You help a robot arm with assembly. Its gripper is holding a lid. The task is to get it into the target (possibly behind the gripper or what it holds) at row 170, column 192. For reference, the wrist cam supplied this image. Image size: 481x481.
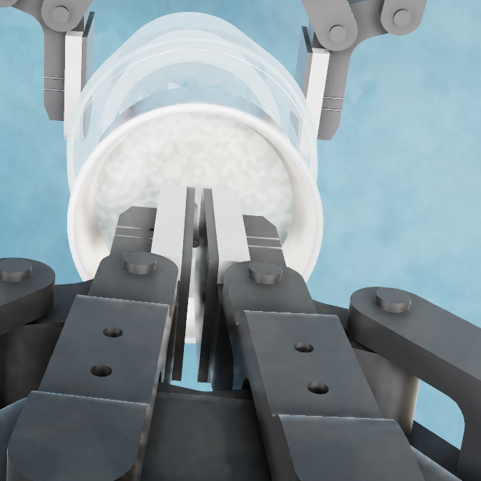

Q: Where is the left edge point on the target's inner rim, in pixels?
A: (81, 170)
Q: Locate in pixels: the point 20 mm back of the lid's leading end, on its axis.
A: (194, 225)
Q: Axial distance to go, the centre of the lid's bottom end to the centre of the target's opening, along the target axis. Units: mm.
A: Hard to tell from nearly end-on: roughly 10 to 35 mm. A look from the side would help.
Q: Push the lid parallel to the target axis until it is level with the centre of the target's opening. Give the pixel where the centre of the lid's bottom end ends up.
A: (192, 171)
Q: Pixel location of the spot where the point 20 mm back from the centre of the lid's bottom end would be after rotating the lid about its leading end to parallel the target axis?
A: (194, 211)
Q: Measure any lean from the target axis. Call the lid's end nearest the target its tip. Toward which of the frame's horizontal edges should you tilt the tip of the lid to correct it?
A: Toward the bottom edge
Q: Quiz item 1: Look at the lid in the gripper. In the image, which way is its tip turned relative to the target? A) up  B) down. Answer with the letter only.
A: A
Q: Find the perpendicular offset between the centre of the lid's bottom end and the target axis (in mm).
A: 0.3
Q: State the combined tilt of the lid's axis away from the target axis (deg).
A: 8
